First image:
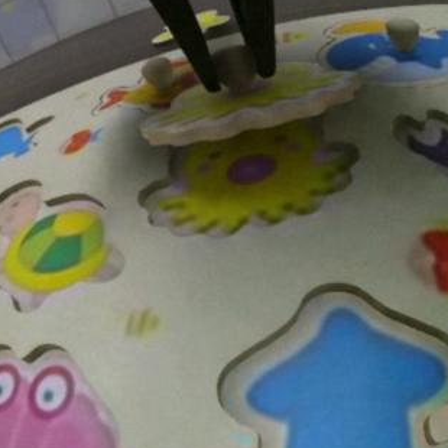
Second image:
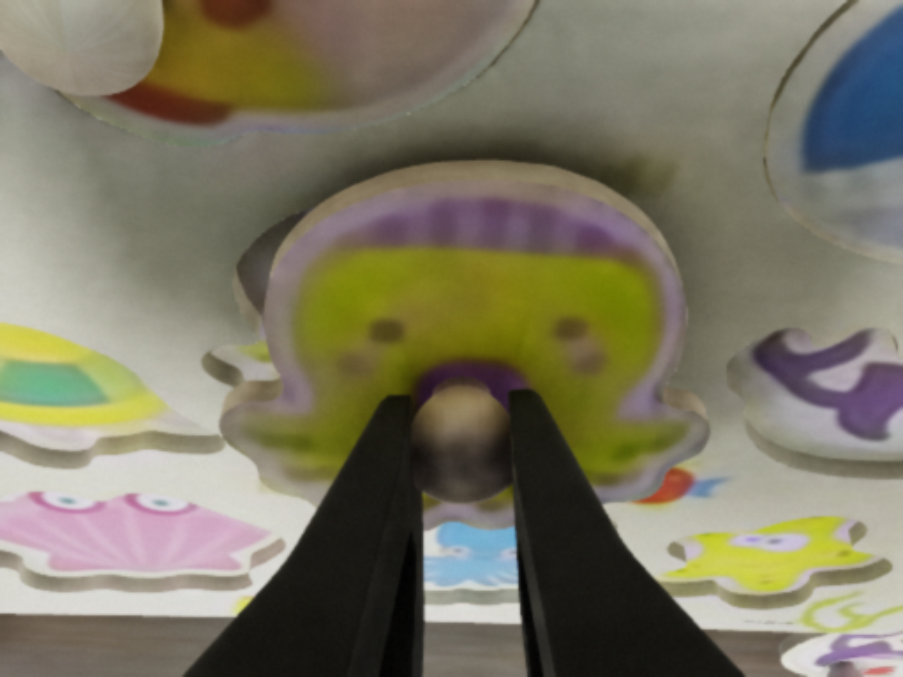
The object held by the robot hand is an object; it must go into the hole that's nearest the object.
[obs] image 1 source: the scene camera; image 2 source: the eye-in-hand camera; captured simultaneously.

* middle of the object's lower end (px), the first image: (248, 100)
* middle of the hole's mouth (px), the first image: (244, 159)
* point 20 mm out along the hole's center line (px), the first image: (224, 96)
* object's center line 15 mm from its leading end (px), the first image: (232, 49)
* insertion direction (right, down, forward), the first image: [0.37, 0.58, 0.73]
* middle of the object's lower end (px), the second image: (468, 376)
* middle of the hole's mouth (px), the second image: (426, 344)
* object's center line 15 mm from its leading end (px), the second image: (471, 473)
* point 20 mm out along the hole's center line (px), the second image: (425, 481)
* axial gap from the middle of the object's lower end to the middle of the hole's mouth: 11.3 mm
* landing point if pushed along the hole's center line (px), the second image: (466, 298)
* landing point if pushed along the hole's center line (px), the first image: (257, 133)

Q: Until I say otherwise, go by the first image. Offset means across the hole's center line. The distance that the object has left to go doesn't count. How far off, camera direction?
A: 10.6 mm too far from the camera.

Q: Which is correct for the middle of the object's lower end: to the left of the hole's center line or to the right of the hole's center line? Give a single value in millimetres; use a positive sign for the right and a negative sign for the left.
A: 5.6

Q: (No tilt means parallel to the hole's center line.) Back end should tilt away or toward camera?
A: toward

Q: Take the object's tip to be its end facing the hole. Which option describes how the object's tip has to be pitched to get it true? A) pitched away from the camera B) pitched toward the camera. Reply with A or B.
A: A

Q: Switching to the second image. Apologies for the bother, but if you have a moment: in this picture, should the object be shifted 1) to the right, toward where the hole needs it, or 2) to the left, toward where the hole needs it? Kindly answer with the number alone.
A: 2

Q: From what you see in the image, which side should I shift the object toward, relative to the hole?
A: The left
